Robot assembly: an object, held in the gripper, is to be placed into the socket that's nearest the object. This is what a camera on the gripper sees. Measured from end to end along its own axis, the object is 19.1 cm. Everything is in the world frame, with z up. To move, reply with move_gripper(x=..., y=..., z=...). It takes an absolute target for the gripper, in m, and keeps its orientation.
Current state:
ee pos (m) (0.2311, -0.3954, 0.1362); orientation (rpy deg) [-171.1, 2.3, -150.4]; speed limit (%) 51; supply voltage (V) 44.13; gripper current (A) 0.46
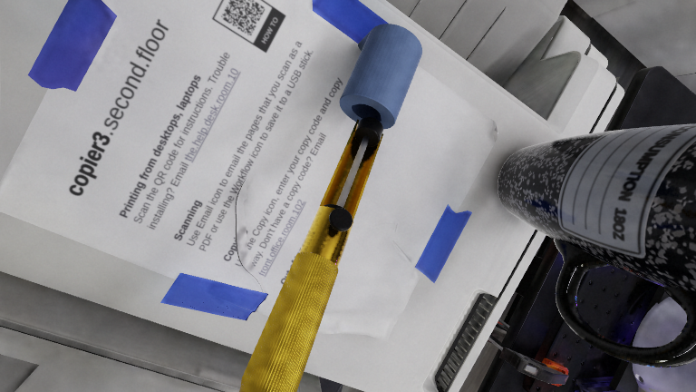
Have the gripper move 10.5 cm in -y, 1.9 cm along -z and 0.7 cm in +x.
move_gripper(x=0.2381, y=-0.5004, z=0.1172)
